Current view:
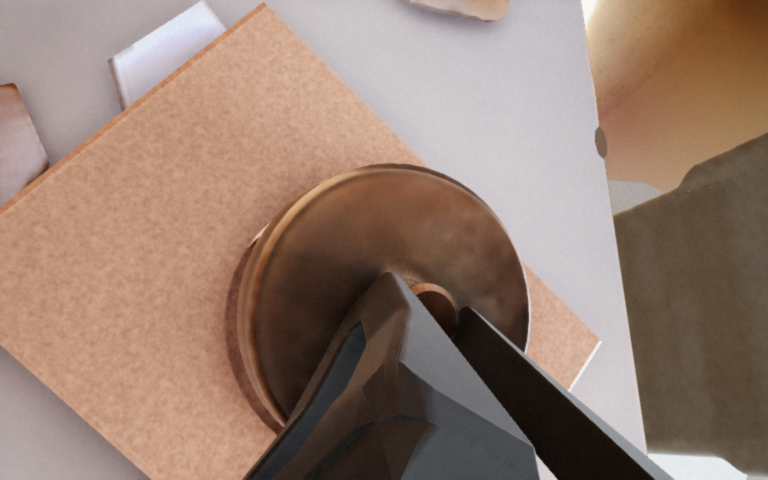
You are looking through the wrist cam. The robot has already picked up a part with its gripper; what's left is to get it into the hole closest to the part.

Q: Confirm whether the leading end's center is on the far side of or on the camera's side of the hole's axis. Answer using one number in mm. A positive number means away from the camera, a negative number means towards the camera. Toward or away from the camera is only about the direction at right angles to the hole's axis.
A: 0
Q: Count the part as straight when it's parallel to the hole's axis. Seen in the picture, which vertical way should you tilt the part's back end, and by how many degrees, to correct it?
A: Up, 11°
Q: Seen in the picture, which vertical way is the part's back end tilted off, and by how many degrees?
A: Down, 11°
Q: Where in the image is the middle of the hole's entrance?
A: [360, 322]
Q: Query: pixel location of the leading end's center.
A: [379, 313]
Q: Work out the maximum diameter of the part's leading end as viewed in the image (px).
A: 288
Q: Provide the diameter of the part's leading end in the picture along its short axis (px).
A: 265
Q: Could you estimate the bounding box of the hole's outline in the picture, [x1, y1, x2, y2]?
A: [224, 194, 479, 463]
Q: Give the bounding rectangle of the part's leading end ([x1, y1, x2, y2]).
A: [236, 170, 502, 458]
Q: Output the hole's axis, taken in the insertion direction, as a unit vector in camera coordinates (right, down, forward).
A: [-0.36, 0.24, 0.90]
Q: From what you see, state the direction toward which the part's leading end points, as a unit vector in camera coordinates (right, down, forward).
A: [-0.38, 0.05, 0.93]
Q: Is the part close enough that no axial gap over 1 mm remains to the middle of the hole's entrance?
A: No
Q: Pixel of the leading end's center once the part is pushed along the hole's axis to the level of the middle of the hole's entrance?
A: [360, 321]
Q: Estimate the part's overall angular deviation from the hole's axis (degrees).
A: 11
